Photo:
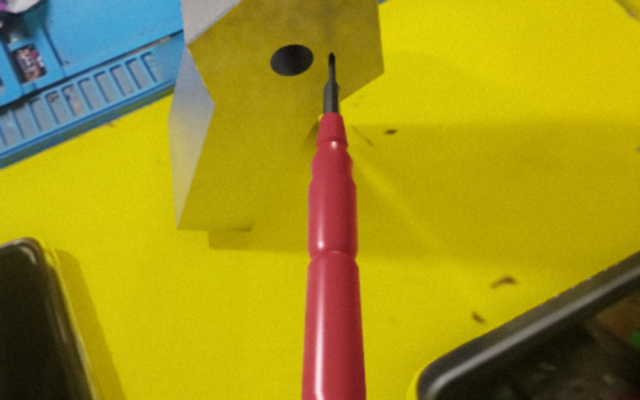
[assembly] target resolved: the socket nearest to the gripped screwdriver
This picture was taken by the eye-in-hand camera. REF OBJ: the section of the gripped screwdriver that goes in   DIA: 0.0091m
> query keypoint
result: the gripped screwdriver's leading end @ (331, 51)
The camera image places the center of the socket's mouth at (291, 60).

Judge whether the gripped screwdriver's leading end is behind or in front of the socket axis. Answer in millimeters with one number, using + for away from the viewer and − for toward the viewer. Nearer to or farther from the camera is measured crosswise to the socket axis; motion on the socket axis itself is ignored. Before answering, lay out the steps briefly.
Leading end at (331, 51), socket at (291, 60)
Gap along the axis ≈ 2.0 mm
Pushed straight in, it lands at (329, 45)
Its miss has a component of 5.2 px toward the viewer
Scale that way ≈ 2.97 px/mm
Offset = 5.2 / 2.97 = 1.8 mm
Answer: -1.8
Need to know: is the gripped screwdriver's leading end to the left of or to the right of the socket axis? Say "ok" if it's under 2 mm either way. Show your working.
Leading end at (331, 51), socket at (291, 60)
Gap along the axis ≈ 2.0 mm
Pushed straight in, it lands at (329, 45)
Its miss has a component of 40.5 px to the right
Scale that way ≈ 4.2 px/mm
Offset = 40.5 / 4.2 = 9.6 mm
Answer: right
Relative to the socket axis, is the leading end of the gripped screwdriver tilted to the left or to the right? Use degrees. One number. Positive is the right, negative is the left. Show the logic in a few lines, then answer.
Leading end at (331, 51)
50 mm back along its center line: (332, 242)
If it were straight, that would be at (381, 236)
The difference has a component of 48.3 px to the left
At about 5.14 px/mm, that's 48.3 / 5.14 = 9.4 mm
Its back end leans asin(9.4 / 50) = 11° that way, so its leading end points to the right
Answer: 11
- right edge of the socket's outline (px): (313, 55)
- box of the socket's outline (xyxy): [270, 44, 313, 76]
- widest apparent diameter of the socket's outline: 44 px
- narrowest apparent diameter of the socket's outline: 31 px
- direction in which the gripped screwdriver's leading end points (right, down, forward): [0.00, -0.86, 0.51]
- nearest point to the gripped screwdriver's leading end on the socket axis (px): (293, 66)
